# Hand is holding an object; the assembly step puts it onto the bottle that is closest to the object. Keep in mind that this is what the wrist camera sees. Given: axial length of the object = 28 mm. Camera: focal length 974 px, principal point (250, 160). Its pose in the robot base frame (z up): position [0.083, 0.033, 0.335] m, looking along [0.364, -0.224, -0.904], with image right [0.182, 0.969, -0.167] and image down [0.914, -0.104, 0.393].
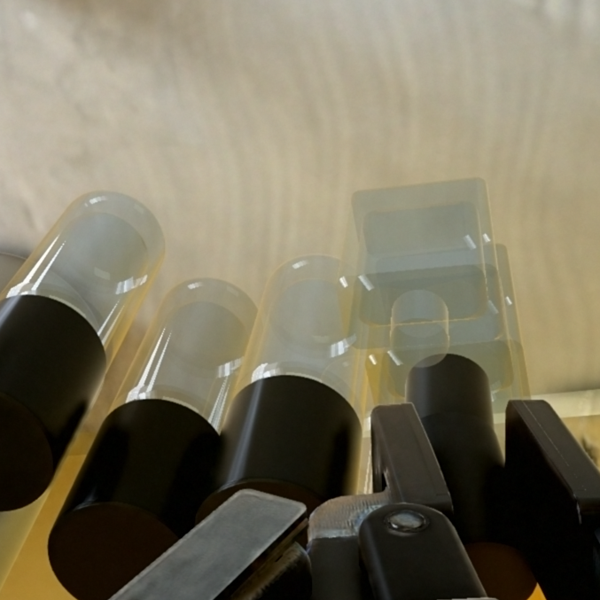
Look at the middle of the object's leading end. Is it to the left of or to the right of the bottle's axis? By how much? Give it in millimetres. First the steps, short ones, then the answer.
Leading end at (445, 451), bottle at (419, 342)
Gap along the axis ≈ 33.4 mm
Pushed straight on, it lands at (443, 346)
Its miss has a component of 23.8 px right
Scale that way ≈ 4.81 px/mm
Offset = 23.8 / 4.81 = 4.9 mm
Answer: 4.9 mm right
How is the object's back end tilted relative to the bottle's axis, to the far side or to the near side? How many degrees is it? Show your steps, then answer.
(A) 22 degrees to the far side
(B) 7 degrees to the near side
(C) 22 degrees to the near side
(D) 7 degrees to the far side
Leading end at (445, 451)
20 mm back along its center line: (468, 543)
If it were straight, that would be at (447, 533)
The difference has a component of 10.7 px to the far side
At about 4.75 px/mm, that's 10.7 / 4.75 = 2.3 mm
Its back end leans asin(2.3 / 20) = 7° that way, so its leading end points to the near side
Answer: D
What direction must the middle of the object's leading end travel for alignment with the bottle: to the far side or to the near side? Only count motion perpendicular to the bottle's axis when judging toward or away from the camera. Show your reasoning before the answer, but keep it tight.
Leading end at (445, 451), bottle at (419, 342)
Gap along the axis ≈ 33.4 mm
Pushed straight on, it lands at (443, 346)
Its miss has a component of 2.8 px to the far side
Scale that way ≈ 4.0 px/mm
Offset = 2.8 / 4.0 = 0.7 mm
Answer: Near side
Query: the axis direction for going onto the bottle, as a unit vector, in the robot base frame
[0.00, 0.00, -1.00]
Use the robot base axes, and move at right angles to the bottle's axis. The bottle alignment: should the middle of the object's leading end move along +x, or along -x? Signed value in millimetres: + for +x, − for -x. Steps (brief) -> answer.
Move right ≈ -5.0 mm, along [0.11, 0.99, 0.00]
Move to the far side ≈ -0.7 mm, along [0.99, -0.11, 0.00]
x: -5.0 × 0.11 + -0.7 × 0.99 = -1.2 mm
Answer: -1.2
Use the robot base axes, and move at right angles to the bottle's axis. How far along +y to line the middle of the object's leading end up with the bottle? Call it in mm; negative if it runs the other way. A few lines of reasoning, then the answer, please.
Move right ≈ -5.0 mm, along [0.11, 0.99, 0.00]
Move to the far side ≈ -0.7 mm, along [0.99, -0.11, 0.00]
y: -5.0 × 0.99 + -0.7 × -0.11 = -4.9 mm
Answer: -4.9
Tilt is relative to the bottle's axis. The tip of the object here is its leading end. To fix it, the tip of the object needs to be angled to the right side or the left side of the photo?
It needs to be angled to the right side.
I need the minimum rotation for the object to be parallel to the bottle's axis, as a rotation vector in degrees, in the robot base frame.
[9, -8, 0]
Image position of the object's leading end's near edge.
(446, 411)
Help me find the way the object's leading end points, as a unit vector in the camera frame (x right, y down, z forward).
[-0.01, -0.49, 0.87]
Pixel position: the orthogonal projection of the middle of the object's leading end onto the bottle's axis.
(417, 446)
